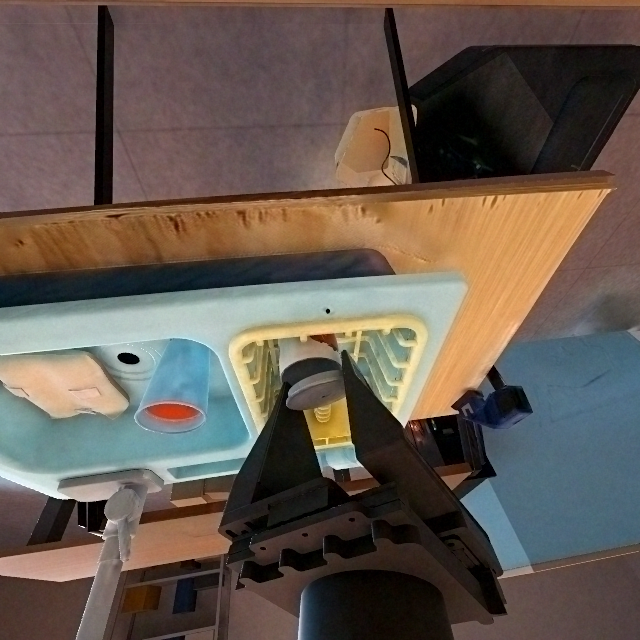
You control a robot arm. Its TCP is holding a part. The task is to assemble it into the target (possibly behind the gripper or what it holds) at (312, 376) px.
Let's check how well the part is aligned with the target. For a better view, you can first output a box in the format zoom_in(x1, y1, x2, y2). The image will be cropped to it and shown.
zoom_in(250, 320, 390, 460)
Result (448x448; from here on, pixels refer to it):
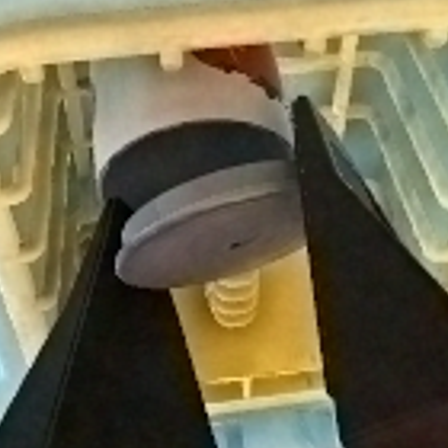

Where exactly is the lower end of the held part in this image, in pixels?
(223, 208)

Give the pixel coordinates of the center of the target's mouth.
(198, 181)

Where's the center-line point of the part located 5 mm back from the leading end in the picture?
(230, 232)

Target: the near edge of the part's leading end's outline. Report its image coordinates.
(222, 168)

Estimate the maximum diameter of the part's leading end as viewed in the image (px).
209

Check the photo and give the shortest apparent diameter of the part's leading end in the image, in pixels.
71

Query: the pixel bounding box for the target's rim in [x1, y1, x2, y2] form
[102, 120, 294, 233]

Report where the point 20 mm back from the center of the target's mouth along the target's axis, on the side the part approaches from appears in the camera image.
(210, 264)

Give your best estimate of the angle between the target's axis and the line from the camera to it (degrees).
56

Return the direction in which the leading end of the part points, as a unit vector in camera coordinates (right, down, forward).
[-0.28, -0.81, 0.52]

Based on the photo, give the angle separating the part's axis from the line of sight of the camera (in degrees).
71

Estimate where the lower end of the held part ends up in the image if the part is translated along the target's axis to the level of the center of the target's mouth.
(214, 149)

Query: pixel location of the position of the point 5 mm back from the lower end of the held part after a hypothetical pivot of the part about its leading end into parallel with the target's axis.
(227, 230)

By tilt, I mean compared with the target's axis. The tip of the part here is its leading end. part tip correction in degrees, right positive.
8

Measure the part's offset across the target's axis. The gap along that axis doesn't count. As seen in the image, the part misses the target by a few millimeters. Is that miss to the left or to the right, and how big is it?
To the right, 4.2 mm

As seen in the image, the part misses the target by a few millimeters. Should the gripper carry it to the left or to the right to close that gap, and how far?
To the left, 4.2 mm

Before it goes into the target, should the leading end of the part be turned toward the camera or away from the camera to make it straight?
away

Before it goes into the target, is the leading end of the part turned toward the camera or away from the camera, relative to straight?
toward

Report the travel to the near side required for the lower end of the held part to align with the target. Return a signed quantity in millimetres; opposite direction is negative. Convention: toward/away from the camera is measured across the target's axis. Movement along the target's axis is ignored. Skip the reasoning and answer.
-10.6

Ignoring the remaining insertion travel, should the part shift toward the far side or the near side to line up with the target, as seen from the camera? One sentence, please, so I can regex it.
It should shift toward the far side.
